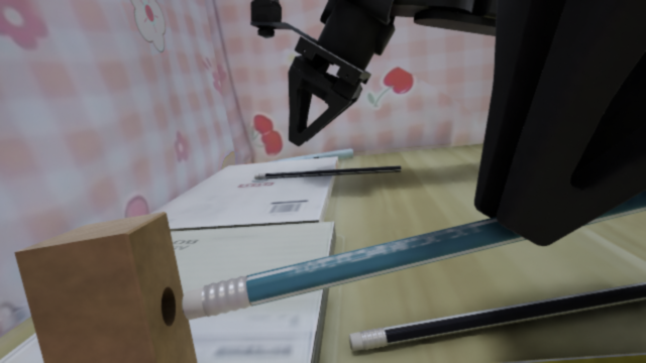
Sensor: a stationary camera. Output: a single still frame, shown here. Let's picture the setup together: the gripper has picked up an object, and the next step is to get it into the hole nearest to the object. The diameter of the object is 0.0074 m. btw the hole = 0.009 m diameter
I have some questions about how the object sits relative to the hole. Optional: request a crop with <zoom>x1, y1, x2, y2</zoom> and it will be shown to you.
<zoom>110, 173, 300, 363</zoom>
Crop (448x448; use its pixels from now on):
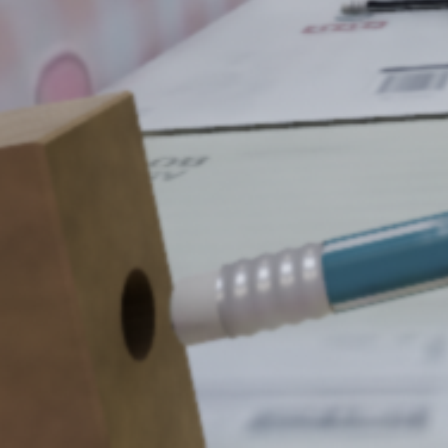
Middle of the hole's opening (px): (139, 313)
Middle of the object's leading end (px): (179, 313)
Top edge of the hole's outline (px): (136, 267)
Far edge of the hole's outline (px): (155, 310)
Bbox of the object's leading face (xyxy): [164, 279, 193, 348]
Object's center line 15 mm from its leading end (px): (329, 277)
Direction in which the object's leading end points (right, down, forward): [-0.97, 0.21, -0.07]
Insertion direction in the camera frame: [-0.98, 0.16, -0.14]
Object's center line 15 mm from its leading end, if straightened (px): (331, 281)
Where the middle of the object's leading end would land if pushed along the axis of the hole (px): (131, 322)
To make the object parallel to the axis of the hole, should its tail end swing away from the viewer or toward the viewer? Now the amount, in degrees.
4.7° away
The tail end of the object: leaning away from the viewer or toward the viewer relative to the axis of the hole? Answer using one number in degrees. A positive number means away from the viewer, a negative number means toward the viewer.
-4.7
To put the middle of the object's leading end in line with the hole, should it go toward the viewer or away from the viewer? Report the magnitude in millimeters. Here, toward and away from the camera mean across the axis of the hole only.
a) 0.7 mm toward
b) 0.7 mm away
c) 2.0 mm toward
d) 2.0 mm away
d
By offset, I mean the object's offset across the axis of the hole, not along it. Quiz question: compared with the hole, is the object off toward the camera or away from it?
Toward it
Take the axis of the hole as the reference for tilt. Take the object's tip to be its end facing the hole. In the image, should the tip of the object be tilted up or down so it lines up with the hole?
up
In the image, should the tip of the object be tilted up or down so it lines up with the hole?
up
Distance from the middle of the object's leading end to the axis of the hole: 2.2 mm
